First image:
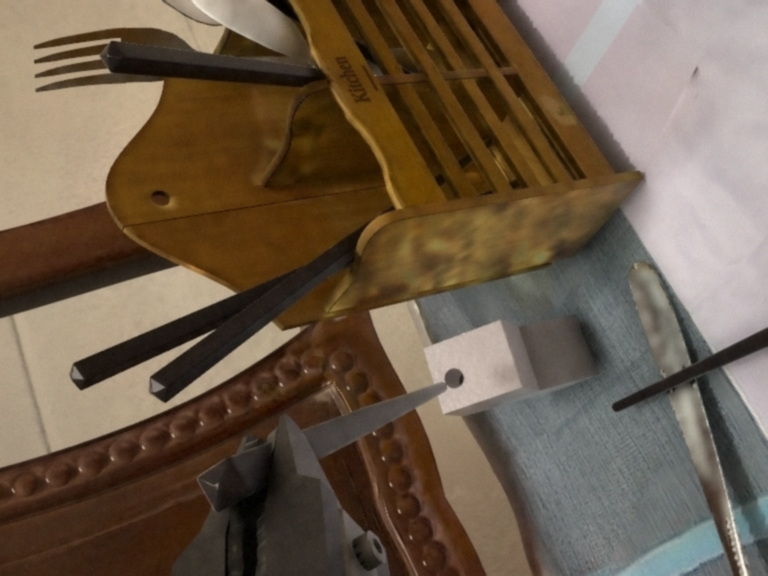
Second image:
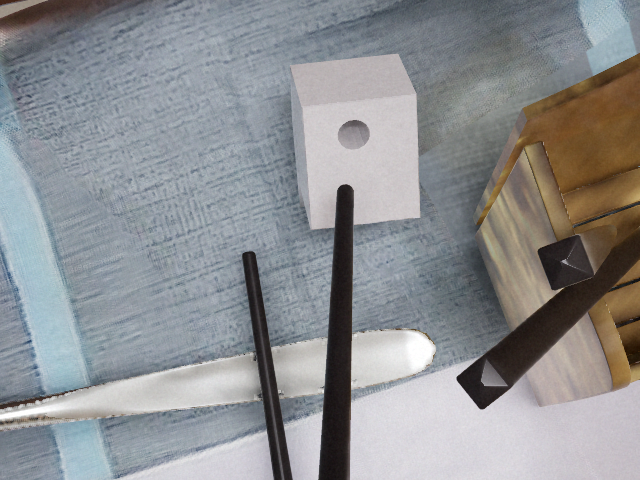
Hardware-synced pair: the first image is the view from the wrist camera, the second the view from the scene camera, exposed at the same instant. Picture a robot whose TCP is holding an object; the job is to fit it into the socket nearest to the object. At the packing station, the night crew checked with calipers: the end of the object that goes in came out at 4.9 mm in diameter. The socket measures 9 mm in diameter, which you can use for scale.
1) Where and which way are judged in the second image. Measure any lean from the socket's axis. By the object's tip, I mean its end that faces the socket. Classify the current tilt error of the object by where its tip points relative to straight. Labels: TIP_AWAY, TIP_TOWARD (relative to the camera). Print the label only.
TIP_TOWARD
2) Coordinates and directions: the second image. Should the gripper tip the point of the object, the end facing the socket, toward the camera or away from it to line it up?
Away from it
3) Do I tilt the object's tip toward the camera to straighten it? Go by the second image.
No.
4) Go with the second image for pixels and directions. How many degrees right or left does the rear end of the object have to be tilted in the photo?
11° right.
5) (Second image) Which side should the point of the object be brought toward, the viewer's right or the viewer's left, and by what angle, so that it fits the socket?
The viewer's left, 11°
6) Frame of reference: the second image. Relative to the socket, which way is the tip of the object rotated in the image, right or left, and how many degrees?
Right, 11 degrees
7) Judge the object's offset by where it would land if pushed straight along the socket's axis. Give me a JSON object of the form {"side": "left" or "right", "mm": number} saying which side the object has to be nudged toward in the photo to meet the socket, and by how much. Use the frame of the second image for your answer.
{"side": "right", "mm": 6.6}
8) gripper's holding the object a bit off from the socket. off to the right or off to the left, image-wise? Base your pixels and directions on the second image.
to the left
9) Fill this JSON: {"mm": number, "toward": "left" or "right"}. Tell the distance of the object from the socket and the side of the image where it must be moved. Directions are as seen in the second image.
{"mm": 6.6, "toward": "right"}
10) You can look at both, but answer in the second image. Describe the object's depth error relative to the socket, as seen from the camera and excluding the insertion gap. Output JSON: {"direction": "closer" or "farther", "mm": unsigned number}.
{"direction": "farther", "mm": 0.7}
